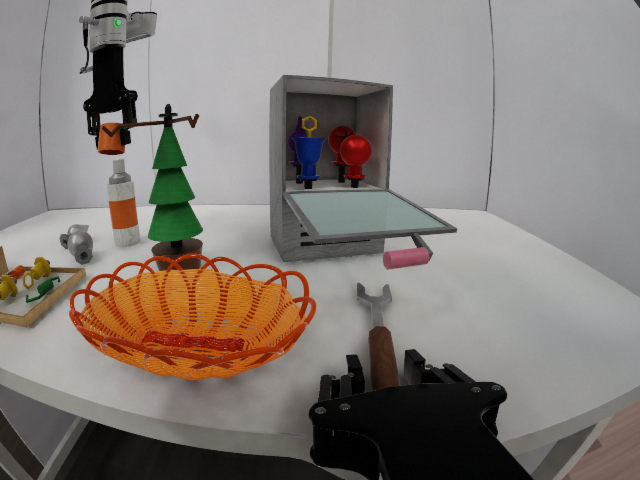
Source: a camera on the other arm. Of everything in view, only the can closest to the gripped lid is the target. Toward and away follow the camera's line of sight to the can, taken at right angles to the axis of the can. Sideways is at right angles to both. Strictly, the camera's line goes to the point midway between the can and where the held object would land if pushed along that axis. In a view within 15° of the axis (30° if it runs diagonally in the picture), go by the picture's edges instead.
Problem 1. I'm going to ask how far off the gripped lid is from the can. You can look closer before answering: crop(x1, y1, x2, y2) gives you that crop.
crop(70, 80, 170, 180)
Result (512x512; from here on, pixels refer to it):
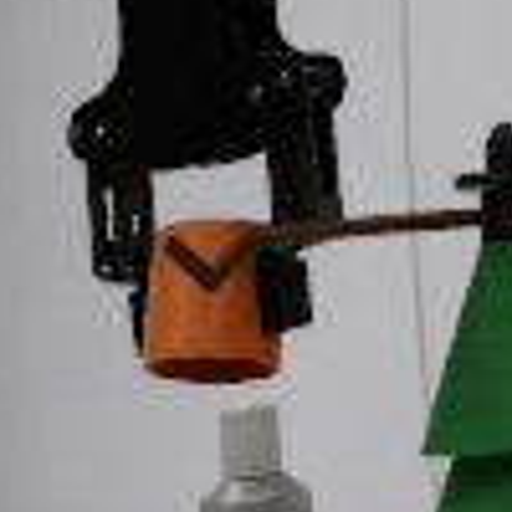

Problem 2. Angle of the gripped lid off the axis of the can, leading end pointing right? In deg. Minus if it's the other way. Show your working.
Leading end at (211, 370)
30 mm back along its center line: (220, 270)
If it were straight, that would be at (206, 267)
The difference has a component of 13.5 px right
At about 3.25 px/mm, that's 13.5 / 3.25 = 4.2 mm
Its upper end leans asin(4.2 / 30) = 8° that way, so its leading end points left
So: -8

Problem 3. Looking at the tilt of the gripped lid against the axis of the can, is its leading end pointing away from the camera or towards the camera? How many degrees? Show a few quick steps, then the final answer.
If it were straight, the gripped lid would be seen about 90° from end-on
It's seen about 102° from end-on
Its upper end leans 102 - 90 = 12° away from the camera, so its leading end points towards the camera
So: 12 degrees towards
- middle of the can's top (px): (248, 408)
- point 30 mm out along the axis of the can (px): (243, 305)
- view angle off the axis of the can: 88 degrees
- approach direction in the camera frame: [-0.02, 0.95, 0.31]
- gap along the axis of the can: 12.3 mm
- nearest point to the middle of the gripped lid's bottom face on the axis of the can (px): (245, 366)
